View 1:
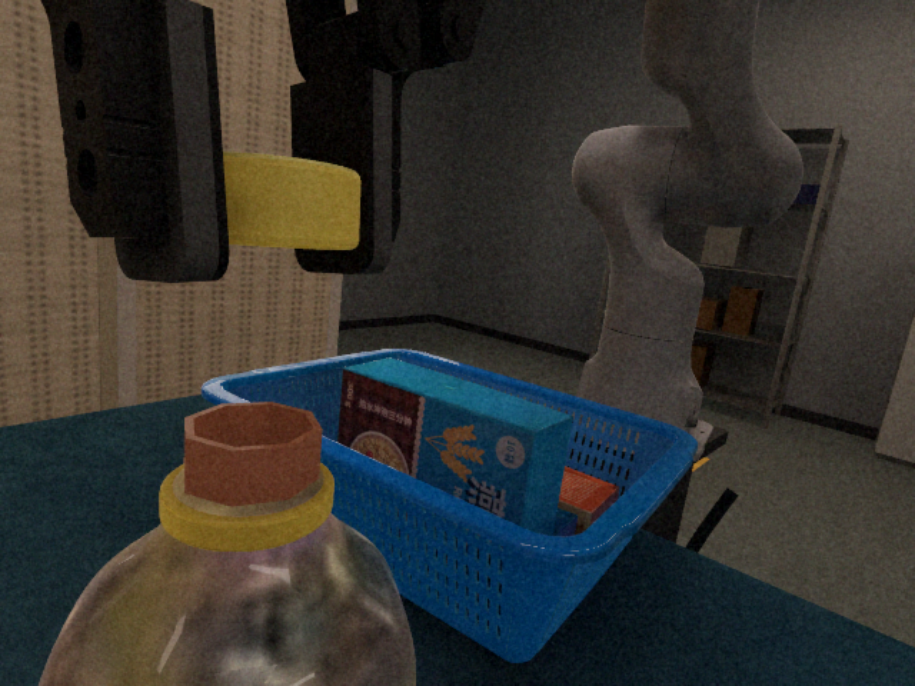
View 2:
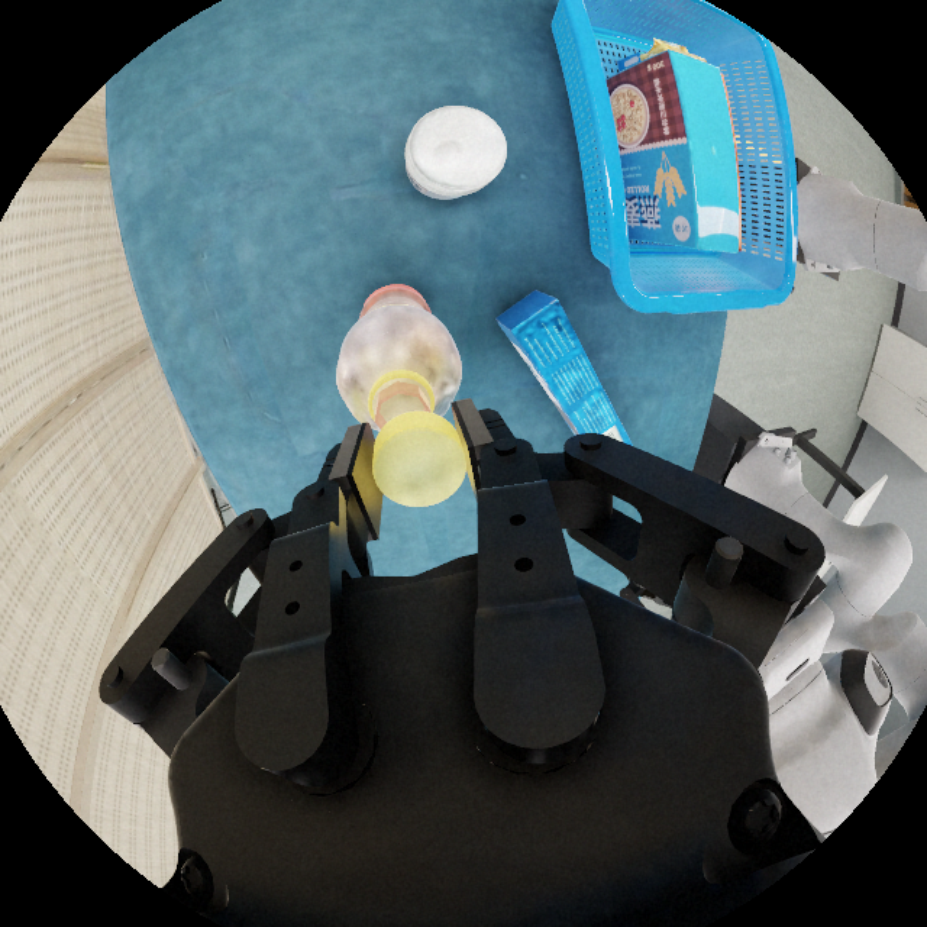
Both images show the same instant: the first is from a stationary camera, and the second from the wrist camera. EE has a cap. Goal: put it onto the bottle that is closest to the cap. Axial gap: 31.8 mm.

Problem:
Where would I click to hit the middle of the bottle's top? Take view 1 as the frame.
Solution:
(254, 423)
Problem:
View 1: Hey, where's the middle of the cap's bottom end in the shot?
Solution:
(274, 245)
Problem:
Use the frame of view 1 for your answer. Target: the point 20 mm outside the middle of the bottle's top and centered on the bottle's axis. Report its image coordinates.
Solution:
(258, 314)
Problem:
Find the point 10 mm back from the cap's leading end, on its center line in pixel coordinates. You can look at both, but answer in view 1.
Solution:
(275, 186)
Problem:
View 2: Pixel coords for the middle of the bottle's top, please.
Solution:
(402, 416)
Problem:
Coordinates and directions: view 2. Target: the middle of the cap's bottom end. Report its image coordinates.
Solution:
(417, 449)
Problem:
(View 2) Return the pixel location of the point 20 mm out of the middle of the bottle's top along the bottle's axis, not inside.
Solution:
(404, 441)
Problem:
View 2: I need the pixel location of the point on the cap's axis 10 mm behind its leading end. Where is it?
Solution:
(419, 464)
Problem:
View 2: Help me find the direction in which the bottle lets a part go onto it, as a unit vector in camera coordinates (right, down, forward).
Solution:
[-0.19, -0.57, 0.80]
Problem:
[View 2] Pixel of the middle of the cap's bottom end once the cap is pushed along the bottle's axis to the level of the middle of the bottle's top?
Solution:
(411, 408)
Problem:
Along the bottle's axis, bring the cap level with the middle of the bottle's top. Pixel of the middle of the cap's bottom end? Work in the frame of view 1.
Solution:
(266, 414)
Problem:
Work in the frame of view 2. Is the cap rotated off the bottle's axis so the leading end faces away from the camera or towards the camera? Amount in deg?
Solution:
3° away
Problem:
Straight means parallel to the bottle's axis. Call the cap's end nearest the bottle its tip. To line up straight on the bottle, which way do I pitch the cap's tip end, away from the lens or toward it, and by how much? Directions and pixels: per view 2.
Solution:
Toward the lens, 3°
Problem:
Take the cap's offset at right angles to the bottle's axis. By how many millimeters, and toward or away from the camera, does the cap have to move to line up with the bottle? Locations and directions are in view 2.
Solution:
3.4 mm away from the camera.
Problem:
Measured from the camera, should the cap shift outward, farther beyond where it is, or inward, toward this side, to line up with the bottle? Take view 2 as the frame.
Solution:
Outward
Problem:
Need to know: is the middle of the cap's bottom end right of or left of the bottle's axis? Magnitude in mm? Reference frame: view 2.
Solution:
4.1 mm right
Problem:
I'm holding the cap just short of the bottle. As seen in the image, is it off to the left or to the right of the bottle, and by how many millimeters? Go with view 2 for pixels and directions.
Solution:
To the right, 4.1 mm
